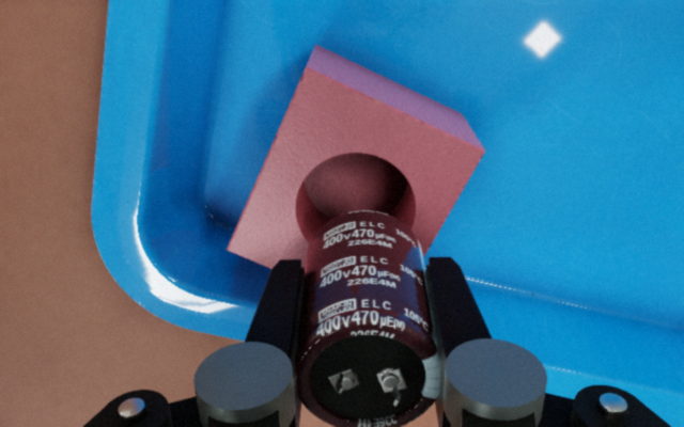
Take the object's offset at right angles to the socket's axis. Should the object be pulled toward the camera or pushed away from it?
pulled

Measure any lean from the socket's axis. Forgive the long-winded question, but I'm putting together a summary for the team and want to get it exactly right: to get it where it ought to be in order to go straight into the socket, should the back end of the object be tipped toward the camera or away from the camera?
Toward

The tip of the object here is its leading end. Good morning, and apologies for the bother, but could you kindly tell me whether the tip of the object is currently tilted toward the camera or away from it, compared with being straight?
Toward

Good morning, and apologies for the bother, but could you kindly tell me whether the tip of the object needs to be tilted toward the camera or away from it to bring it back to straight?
Away

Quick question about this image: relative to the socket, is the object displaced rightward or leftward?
It's displaced rightward.
